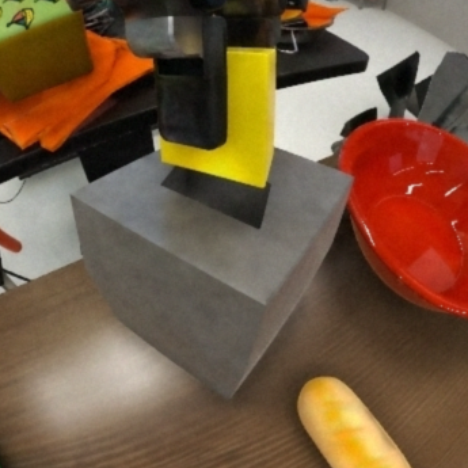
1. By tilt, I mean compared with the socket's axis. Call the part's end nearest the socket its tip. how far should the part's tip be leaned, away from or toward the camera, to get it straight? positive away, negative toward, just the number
+4°
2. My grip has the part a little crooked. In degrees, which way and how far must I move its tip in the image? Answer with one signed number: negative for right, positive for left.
6°
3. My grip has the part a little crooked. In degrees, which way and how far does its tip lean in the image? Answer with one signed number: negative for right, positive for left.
-6°
